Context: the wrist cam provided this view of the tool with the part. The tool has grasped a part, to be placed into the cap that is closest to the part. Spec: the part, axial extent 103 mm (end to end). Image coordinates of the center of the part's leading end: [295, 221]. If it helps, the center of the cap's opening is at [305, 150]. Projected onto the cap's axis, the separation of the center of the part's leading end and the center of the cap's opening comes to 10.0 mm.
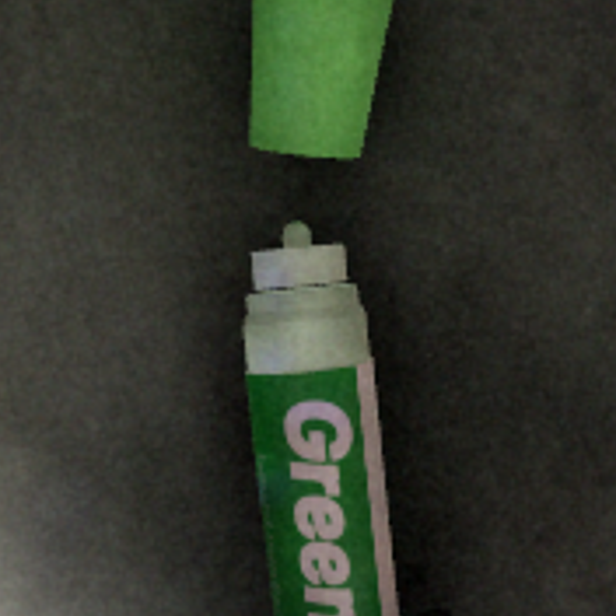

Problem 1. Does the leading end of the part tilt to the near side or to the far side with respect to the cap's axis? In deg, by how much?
11° to the far side

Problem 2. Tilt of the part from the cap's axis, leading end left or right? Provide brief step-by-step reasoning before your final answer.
Leading end at [295, 221]
50 mm back along its center line: [331, 573]
If it were straight, that would be at [263, 549]
The difference has a component of 67.4 px right
At about 6.82 px/mm, that's 67.4 / 6.82 = 9.9 mm
Its rear end leans asin(9.9 / 50) = 11° that way, so its leading end points left
So: Left

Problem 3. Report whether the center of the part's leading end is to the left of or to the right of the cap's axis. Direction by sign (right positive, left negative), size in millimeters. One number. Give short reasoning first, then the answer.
Leading end at [295, 221], cap at [305, 150]
Gap along the axis ≈ 10.0 mm
Pushed straight in, it lands at [303, 149]
Its miss has a component of 2.2 px left
Scale that way ≈ 7.33 px/mm
Offset = 2.2 / 7.33 = 0.3 mm
So: -0.3
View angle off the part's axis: 88°
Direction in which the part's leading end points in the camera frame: [-0.09, -0.99, -0.04]
